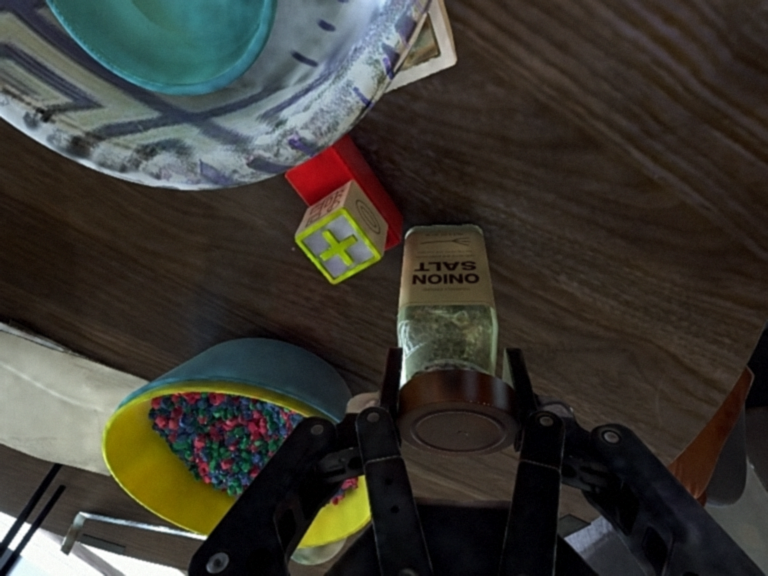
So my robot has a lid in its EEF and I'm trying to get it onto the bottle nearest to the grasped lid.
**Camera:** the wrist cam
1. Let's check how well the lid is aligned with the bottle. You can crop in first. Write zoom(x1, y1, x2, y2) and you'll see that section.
zoom(360, 240, 590, 470)
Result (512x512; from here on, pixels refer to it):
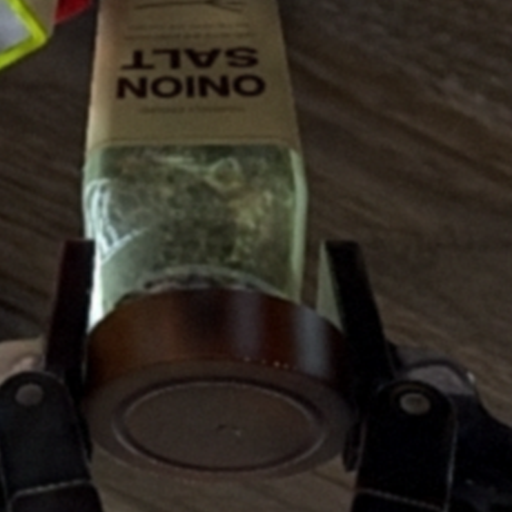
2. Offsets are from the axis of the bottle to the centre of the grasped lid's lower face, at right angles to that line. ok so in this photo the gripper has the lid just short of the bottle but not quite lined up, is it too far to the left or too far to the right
too far to the right
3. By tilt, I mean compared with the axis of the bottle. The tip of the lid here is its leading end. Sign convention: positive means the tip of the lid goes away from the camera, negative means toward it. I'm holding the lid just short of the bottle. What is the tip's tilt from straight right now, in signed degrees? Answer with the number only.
-10.5
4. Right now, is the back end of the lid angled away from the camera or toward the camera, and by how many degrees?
Away from the camera, 10.5 degrees
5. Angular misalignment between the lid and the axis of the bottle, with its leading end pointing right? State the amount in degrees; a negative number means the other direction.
0.9
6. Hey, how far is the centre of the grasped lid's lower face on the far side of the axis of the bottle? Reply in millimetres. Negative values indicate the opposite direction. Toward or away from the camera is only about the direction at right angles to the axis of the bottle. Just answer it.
-7.8
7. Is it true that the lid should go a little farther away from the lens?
Yes
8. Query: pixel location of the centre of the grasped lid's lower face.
[215, 360]
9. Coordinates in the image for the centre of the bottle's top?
[196, 340]
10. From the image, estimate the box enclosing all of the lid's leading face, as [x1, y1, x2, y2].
[83, 286, 352, 422]
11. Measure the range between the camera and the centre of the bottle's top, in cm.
19.7 cm
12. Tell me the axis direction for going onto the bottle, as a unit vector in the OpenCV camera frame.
[0.09, -0.59, 0.80]
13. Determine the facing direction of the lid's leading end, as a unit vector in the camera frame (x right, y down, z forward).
[0.08, -0.73, 0.68]
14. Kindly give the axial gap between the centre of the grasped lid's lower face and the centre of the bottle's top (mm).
11.3 mm
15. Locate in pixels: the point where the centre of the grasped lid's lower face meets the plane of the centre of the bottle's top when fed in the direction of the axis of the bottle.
[212, 310]
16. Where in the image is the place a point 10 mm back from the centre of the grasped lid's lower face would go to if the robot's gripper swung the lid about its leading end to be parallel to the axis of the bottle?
[217, 409]
